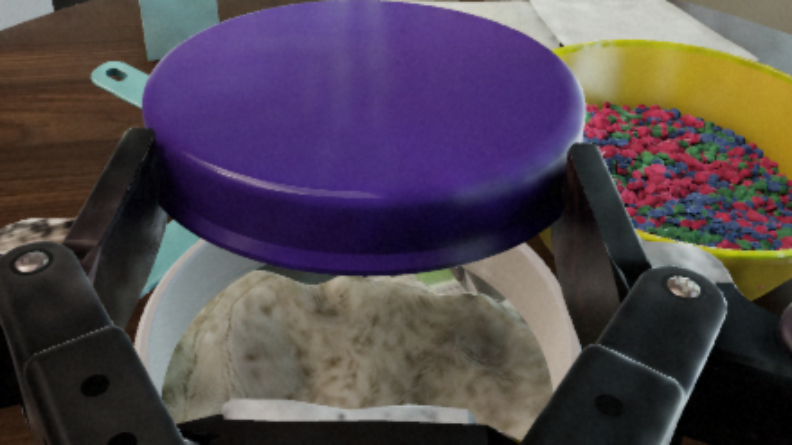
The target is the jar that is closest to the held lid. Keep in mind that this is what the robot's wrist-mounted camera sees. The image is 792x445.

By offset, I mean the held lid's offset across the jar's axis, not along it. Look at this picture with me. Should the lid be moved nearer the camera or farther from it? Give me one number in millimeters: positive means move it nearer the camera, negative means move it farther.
+32 mm

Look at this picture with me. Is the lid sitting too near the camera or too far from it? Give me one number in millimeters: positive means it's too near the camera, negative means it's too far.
-32 mm

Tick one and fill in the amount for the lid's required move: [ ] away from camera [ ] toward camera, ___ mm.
Toward camera, 32 mm

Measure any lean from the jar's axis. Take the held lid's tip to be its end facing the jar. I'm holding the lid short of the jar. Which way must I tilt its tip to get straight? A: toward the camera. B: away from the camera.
B

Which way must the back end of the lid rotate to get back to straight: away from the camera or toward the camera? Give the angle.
Toward the camera, 4°
